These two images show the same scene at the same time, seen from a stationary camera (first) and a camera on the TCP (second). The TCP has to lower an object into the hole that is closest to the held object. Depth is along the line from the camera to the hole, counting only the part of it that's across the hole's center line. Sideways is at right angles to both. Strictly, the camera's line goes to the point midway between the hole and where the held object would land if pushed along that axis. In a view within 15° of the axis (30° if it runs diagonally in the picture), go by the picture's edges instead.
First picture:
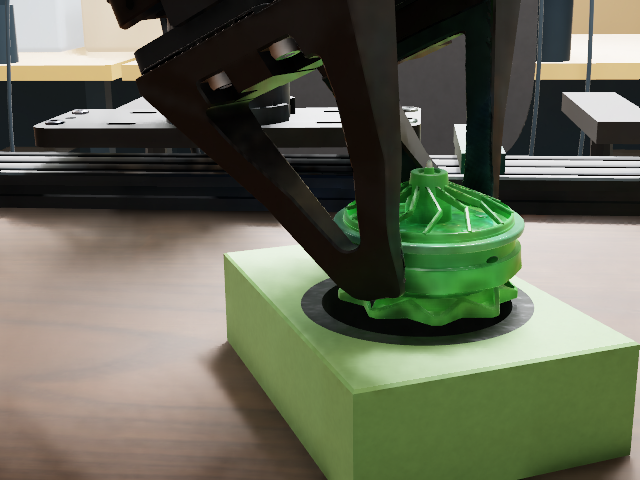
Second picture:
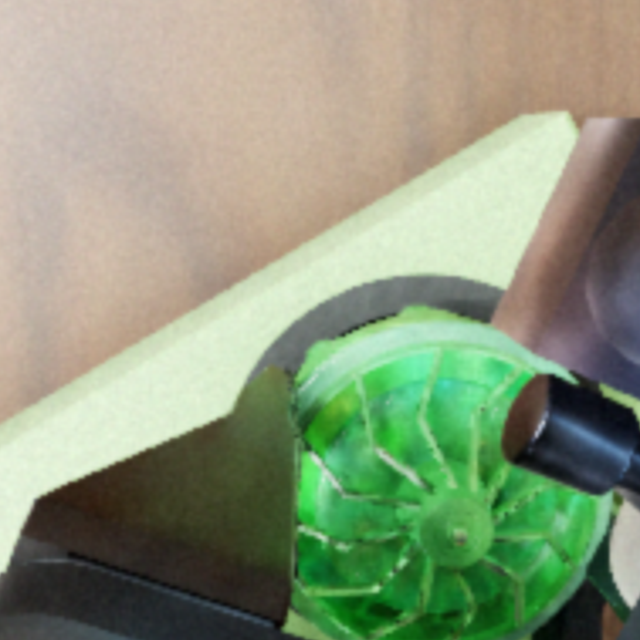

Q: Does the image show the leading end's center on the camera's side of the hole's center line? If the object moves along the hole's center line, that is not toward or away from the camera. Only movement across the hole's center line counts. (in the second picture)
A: Yes
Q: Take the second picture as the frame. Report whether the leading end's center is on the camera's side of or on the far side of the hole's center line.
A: Camera's side
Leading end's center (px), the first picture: (426, 292)
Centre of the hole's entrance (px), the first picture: (416, 301)
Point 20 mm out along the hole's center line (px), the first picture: (417, 231)
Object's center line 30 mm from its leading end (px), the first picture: (428, 187)
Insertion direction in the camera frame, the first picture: [0.01, 0.96, 0.28]
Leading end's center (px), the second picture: (416, 458)
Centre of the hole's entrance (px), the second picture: (423, 470)
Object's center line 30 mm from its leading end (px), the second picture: (451, 522)
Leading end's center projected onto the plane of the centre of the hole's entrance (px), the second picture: (415, 455)
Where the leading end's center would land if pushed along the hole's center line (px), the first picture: (426, 299)
